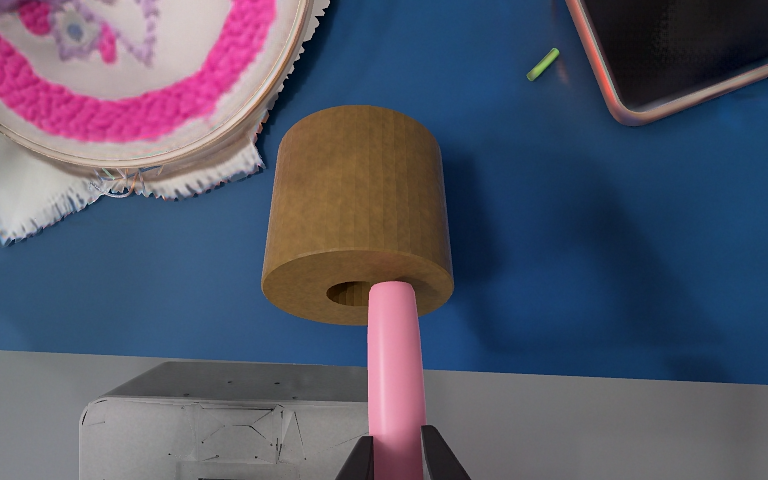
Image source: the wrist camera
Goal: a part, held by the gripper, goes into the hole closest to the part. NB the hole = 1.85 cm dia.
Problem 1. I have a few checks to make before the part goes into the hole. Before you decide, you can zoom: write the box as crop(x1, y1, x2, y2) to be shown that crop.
crop(230, 160, 550, 480)
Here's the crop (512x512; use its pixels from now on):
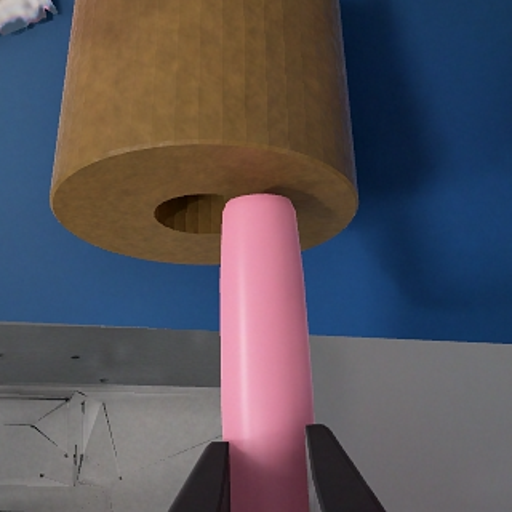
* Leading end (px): (258, 203)
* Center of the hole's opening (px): (205, 215)
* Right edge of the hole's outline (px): (257, 214)
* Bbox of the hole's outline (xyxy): [153, 193, 257, 234]
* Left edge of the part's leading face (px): (222, 204)
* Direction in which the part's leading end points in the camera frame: [-0.04, -0.93, 0.37]
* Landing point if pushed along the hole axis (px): (258, 183)
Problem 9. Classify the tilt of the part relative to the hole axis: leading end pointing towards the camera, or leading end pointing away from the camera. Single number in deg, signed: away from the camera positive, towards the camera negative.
-7.7
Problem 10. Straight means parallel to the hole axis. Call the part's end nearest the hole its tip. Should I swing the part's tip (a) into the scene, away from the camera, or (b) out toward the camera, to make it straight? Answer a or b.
a
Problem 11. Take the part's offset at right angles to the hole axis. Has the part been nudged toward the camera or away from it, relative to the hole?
Toward it
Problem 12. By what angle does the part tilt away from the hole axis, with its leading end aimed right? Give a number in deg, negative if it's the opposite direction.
-1.4
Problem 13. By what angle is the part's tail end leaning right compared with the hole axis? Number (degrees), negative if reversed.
+1.4
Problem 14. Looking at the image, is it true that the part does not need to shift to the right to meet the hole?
Yes
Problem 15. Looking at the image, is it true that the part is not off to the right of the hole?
No
